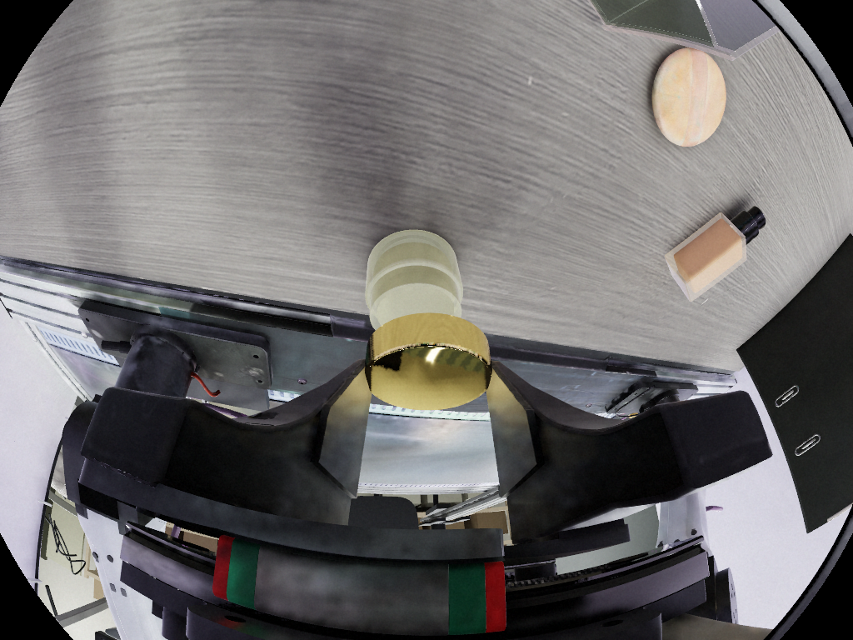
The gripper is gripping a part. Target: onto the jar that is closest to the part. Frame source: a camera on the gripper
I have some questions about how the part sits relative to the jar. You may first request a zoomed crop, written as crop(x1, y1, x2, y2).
crop(370, 200, 570, 400)
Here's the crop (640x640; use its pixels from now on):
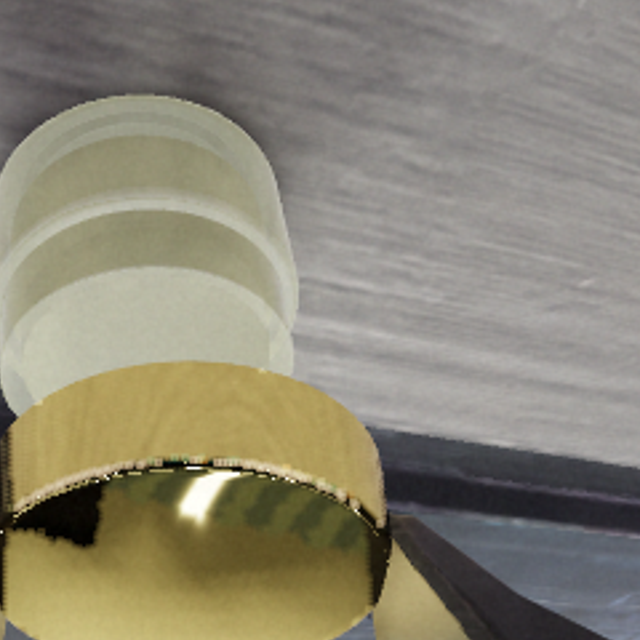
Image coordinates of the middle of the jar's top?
[147, 375]
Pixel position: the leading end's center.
[185, 491]
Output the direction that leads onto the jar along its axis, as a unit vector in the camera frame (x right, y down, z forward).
[-0.08, -0.76, 0.65]
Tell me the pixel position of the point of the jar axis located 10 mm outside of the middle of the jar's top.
[150, 423]
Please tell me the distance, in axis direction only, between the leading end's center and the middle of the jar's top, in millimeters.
27 mm
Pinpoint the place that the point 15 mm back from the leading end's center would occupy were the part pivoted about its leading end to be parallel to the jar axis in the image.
[194, 583]
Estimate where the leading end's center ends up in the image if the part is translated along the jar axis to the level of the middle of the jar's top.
[172, 349]
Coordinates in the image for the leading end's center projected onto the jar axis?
[157, 516]
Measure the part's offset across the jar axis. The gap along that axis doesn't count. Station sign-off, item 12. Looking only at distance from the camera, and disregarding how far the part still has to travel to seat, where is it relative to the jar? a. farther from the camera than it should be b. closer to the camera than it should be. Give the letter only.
b
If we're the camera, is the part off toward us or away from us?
toward us
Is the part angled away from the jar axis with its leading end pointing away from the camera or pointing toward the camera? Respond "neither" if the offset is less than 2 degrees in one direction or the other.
neither
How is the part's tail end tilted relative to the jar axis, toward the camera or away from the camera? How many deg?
0 degrees
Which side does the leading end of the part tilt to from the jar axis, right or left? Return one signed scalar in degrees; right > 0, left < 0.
4
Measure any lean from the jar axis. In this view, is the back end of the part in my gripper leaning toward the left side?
Yes
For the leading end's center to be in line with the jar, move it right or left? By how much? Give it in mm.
Left, 4 mm
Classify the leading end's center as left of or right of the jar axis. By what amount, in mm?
Right, 4 mm
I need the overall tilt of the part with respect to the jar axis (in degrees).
4 degrees
